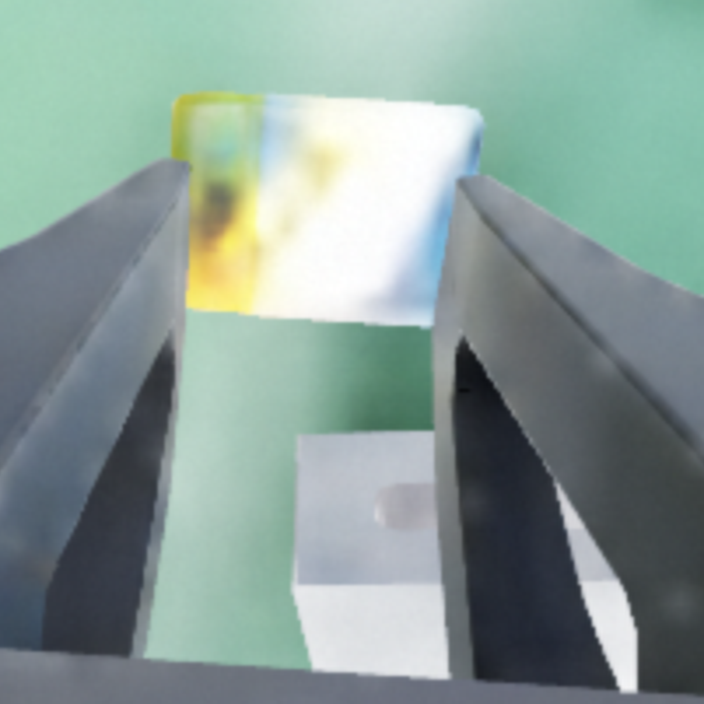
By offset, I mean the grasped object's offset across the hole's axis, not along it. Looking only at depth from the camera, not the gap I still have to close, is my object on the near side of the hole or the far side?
It's on the far side.
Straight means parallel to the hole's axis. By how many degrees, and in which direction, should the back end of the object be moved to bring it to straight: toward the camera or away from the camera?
11.3°, toward the camera
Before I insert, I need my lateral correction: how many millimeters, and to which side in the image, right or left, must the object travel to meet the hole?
16 mm, right
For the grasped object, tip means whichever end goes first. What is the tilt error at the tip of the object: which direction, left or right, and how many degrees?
Left, 10.3°
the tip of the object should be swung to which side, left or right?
right
